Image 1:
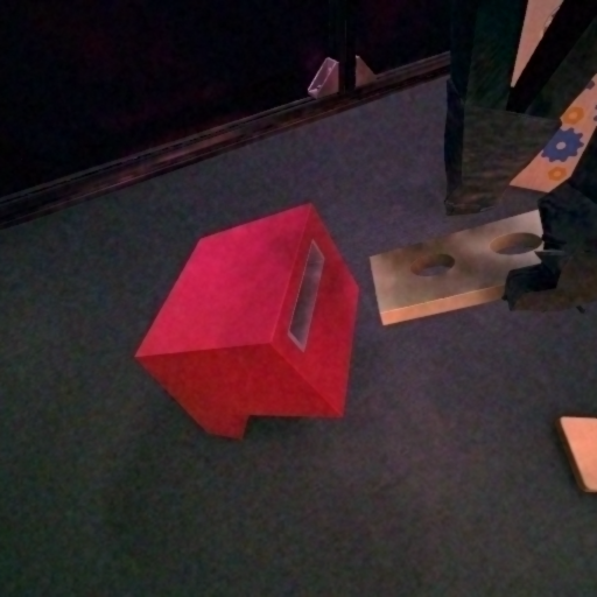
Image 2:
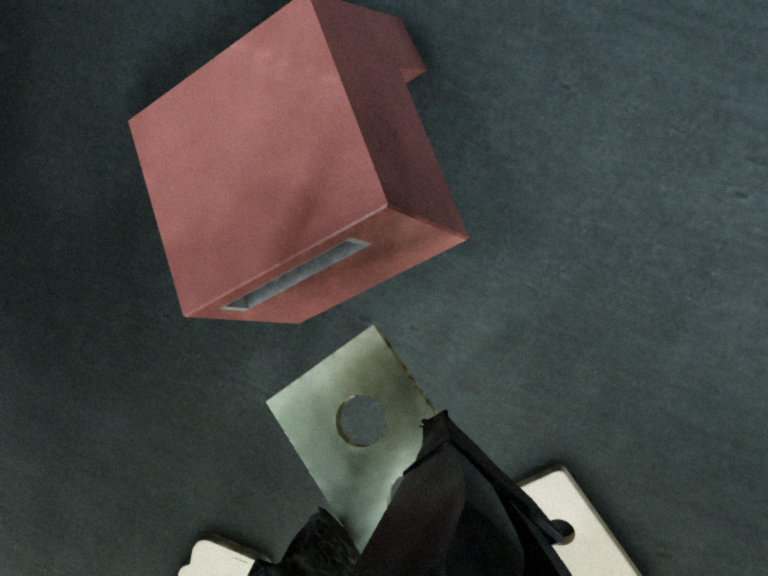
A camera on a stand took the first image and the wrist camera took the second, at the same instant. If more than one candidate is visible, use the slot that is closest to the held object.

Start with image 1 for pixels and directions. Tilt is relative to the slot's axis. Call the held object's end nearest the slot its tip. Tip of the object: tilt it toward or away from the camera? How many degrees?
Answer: Away, 14°
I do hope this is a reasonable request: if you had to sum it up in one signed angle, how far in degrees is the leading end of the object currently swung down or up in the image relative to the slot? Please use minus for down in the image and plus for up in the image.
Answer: -4°
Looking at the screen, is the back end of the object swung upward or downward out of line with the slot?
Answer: upward
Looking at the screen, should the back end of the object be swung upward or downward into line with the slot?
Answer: downward
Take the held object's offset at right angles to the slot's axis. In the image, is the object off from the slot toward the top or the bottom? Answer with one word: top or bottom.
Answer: bottom
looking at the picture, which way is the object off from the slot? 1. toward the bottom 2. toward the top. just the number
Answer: 1
